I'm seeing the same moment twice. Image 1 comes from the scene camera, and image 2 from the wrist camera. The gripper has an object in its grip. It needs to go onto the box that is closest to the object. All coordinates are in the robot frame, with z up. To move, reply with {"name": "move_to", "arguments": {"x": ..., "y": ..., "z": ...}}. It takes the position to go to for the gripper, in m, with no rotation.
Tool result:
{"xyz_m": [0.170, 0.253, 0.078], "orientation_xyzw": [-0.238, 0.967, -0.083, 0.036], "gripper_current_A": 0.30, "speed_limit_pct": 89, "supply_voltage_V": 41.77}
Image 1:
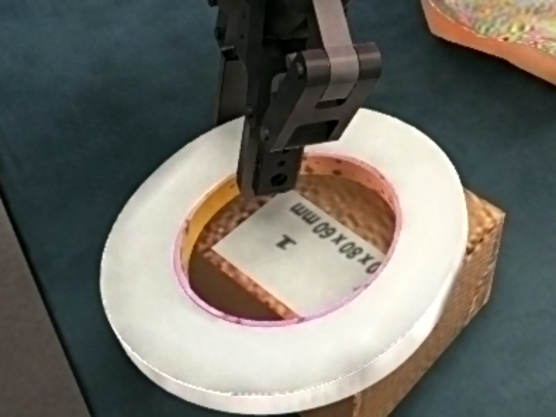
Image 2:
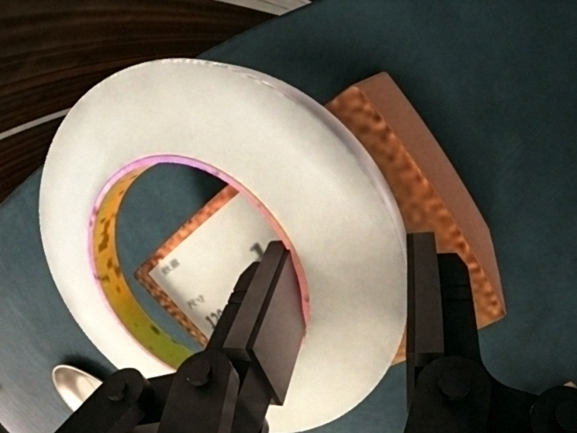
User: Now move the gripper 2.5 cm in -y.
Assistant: {"name": "move_to", "arguments": {"x": 0.170, "y": 0.228, "z": 0.078}}
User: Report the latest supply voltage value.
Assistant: 41.77 V
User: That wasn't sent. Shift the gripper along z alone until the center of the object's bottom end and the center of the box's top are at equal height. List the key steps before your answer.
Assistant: Now at [0.170, 0.253, 0.078]
Move by [0.000, 0.000, -0.012]
x: 0.170 + 0.000 = 0.170
y: 0.253 + 0.000 = 0.253
z: 0.078 - 0.012 = 0.066
So: {"name": "move_to", "arguments": {"x": 0.170, "y": 0.253, "z": 0.066}}
